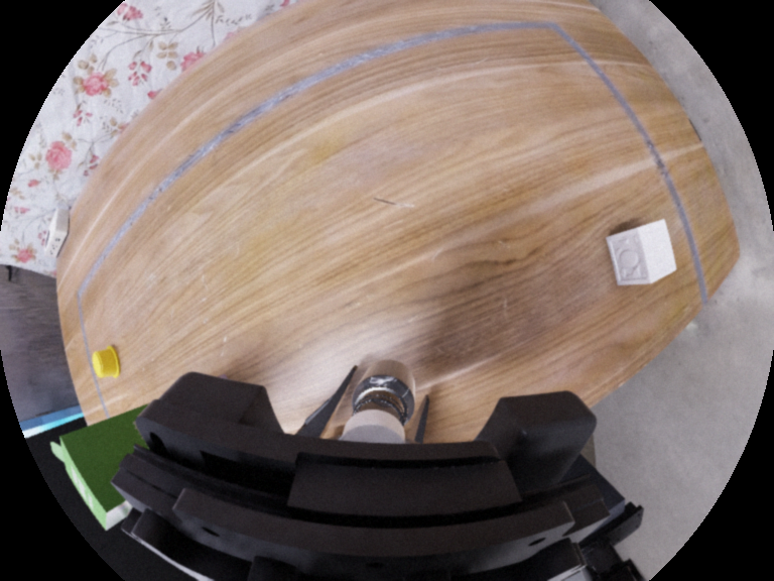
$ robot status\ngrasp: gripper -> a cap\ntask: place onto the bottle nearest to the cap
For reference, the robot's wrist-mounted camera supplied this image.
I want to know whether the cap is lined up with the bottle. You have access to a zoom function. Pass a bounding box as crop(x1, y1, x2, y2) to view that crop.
crop(330, 360, 440, 470)
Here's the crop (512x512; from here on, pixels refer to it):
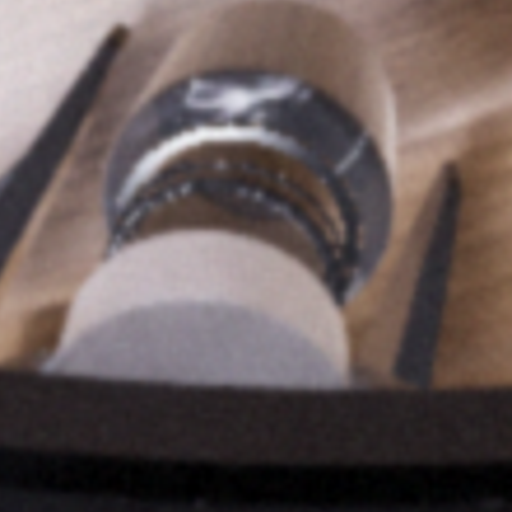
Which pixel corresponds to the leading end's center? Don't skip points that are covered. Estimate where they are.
(205, 353)
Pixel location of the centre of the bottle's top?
(220, 290)
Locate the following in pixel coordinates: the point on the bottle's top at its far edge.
(190, 387)
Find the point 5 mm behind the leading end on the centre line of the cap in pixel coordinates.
(203, 372)
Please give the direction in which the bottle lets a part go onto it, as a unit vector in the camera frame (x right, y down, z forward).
[0.10, 0.02, 0.99]
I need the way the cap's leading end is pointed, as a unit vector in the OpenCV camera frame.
[0.01, 0.00, 1.00]
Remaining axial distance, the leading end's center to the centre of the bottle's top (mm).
7.4 mm
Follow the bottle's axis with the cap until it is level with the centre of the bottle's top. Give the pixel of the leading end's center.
(213, 327)
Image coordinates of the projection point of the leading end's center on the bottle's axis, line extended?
(212, 315)
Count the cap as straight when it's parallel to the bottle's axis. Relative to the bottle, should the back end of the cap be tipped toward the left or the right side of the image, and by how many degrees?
Toward the left side, 5 degrees
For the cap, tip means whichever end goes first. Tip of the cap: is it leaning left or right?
Left.
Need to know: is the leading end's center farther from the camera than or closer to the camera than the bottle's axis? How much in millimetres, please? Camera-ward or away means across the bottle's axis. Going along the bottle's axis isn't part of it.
Farther, 6.0 mm
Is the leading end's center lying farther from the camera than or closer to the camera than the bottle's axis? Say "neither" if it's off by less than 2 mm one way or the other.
Farther
